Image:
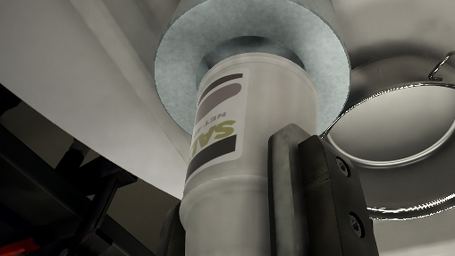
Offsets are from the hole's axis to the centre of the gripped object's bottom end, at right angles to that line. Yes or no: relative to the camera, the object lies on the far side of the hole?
No
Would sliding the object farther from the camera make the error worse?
No
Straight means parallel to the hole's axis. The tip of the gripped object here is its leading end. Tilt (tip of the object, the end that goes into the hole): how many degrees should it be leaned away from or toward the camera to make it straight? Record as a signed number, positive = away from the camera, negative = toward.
2°
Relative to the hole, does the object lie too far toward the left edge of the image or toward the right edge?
It lies too far toward the right edge.
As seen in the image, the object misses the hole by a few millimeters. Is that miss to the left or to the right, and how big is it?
To the right, 2.9 mm
